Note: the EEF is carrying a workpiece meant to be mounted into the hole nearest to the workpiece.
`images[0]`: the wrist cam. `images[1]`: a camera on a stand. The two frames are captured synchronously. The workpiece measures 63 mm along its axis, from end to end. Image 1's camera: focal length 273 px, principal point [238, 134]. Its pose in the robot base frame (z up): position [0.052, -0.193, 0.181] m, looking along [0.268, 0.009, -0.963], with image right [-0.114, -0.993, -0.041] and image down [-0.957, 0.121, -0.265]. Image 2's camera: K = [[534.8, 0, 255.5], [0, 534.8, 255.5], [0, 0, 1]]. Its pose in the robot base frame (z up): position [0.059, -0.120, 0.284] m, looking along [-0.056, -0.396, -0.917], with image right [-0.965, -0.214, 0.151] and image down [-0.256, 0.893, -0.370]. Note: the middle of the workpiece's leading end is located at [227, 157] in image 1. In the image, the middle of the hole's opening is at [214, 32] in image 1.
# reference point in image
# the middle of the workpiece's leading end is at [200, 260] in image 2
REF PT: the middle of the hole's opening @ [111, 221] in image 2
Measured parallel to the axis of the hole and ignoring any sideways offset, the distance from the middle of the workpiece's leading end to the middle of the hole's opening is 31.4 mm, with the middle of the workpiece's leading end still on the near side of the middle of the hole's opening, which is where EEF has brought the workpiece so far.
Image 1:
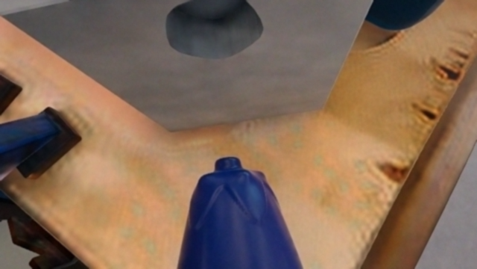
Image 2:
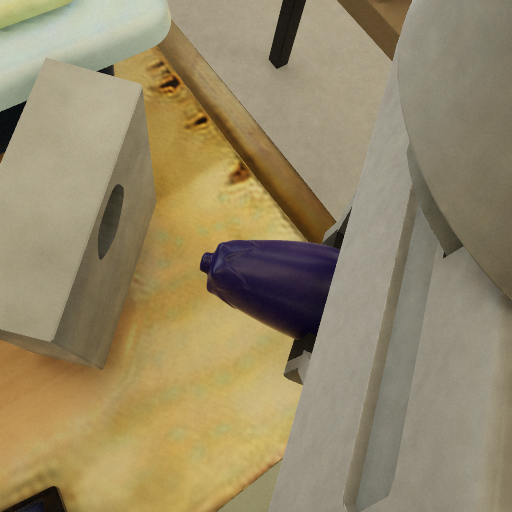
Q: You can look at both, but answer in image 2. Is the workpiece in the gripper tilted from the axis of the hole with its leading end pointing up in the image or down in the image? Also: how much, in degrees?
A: Up, 1.1°

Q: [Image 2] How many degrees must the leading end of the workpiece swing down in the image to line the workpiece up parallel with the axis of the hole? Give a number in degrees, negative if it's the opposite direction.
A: +1.1

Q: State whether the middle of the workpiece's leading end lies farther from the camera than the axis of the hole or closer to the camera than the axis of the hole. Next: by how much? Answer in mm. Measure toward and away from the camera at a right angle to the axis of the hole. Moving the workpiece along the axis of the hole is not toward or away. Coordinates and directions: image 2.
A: Farther, 10.7 mm

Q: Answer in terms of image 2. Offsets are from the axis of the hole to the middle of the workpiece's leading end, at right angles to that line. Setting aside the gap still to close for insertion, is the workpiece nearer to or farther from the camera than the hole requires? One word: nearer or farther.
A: farther

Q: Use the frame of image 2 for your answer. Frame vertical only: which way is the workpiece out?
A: Toward the bottom

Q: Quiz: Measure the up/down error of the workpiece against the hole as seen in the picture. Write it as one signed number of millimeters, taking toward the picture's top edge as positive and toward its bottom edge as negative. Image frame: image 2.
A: -5.2 mm

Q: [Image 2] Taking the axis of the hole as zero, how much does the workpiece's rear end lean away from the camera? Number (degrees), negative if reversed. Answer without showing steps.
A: +2.5

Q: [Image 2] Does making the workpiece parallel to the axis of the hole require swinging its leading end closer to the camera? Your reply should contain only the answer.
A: No
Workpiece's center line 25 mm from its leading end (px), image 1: [237, 254]
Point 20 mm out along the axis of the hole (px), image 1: [221, 102]
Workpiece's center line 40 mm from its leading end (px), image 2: [307, 291]
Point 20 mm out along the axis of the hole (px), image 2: [169, 236]
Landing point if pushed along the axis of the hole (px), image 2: [113, 237]
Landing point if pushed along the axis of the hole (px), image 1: [216, 57]
